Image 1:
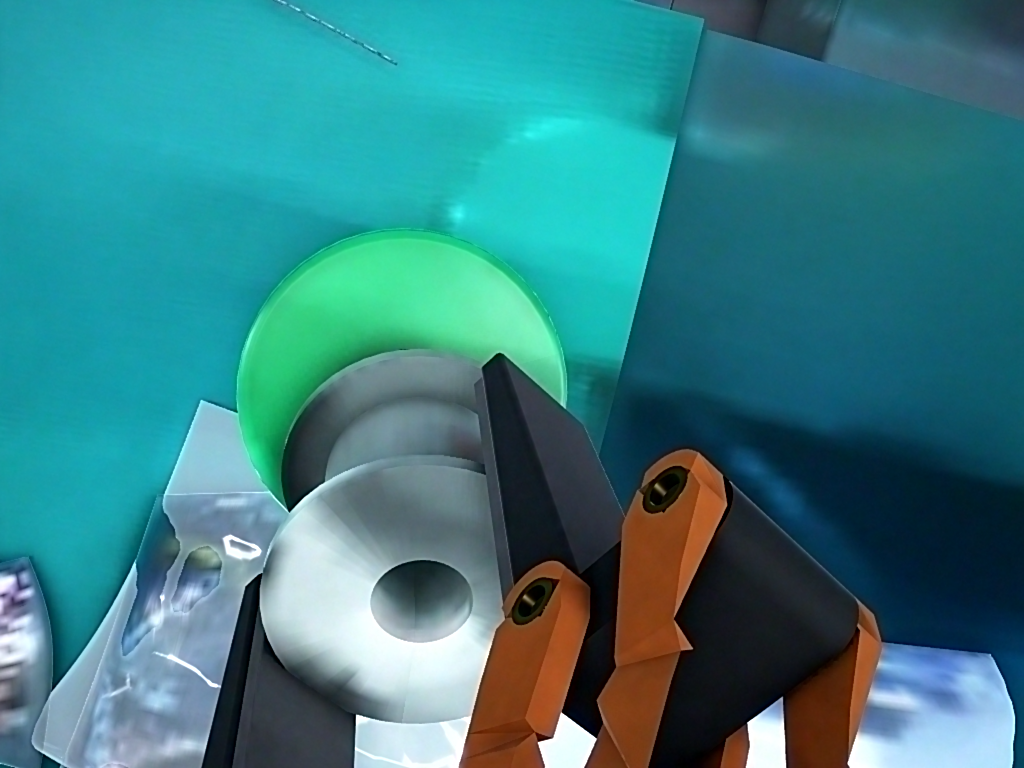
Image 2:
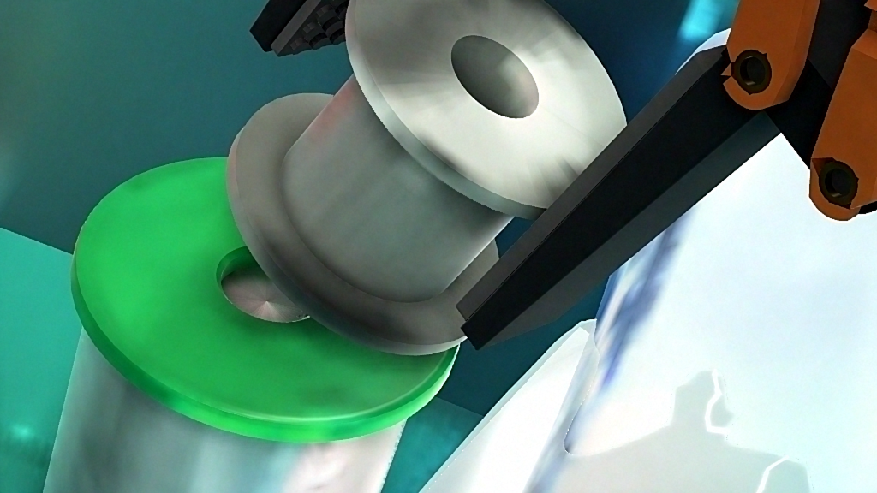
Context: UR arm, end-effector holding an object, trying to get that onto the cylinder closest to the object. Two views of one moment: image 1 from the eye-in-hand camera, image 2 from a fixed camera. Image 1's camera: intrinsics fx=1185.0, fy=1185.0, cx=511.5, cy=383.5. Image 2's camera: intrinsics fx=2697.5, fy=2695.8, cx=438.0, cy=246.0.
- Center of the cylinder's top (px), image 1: (406, 396)
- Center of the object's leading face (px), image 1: (418, 470)
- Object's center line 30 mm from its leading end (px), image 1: (421, 565)
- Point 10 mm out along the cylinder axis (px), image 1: (411, 404)
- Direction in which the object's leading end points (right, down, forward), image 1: [-0.08, -0.45, 0.89]
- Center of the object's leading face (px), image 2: (361, 226)
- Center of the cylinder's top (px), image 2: (271, 283)
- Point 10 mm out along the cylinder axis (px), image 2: (284, 238)
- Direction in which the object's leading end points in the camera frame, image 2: [-0.53, 0.57, 0.62]
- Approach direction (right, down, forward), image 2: [-0.25, 0.74, 0.62]
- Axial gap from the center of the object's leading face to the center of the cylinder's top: 15.3 mm
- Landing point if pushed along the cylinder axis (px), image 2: (340, 295)
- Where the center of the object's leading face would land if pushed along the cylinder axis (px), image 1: (410, 453)
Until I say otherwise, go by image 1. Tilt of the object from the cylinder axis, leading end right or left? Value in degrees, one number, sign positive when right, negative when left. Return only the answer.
5.4
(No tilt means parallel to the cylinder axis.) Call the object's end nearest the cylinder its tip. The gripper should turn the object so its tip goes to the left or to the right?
So the tip goes to the left.
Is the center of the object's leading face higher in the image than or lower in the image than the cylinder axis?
Lower
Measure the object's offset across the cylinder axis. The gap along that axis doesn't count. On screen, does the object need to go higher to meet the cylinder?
Yes
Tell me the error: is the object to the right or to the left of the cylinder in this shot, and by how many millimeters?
To the right, 0.6 millimeters
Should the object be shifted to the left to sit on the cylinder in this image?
Yes
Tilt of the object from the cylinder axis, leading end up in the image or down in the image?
Up
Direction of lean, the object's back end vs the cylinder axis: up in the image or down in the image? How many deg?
Down, 18.4°
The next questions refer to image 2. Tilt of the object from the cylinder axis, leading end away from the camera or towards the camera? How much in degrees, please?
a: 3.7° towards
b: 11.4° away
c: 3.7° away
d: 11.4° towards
c
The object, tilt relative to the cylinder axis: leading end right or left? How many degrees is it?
Left, 18.9°
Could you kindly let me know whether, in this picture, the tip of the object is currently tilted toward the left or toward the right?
The tip is tilted toward the left.
